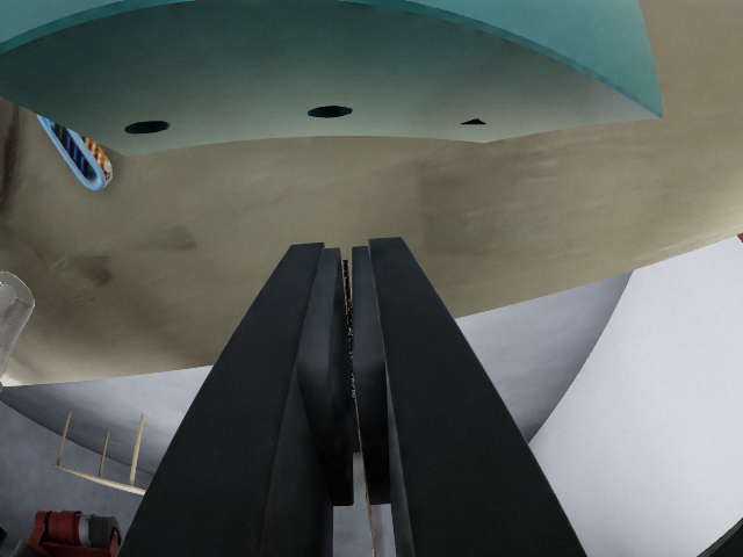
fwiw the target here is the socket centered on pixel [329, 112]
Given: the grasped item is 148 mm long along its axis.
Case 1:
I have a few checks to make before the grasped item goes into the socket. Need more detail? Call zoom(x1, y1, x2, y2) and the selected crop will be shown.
zoom(180, 20, 530, 370)
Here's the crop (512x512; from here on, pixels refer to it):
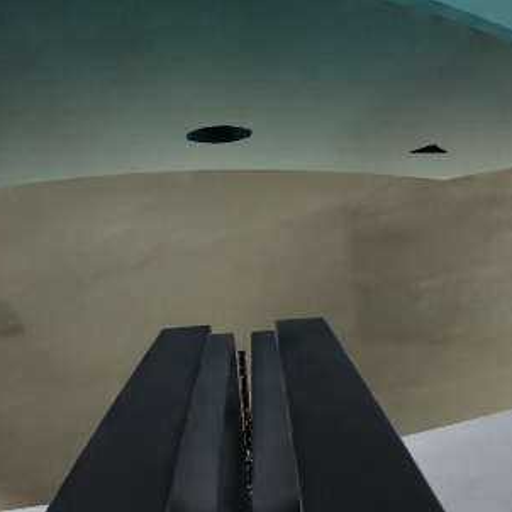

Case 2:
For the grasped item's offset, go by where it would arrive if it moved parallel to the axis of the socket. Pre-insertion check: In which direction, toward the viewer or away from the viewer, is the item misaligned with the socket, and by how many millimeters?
Away from the viewer, 12 mm
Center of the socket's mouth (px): [219, 135]
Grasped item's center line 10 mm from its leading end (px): [247, 420]
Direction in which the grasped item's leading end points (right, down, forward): [-0.07, -0.98, -0.18]

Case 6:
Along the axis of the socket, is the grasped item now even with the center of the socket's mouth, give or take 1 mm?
No
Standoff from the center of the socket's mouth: 26 mm
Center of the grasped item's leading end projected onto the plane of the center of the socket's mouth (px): [228, 157]
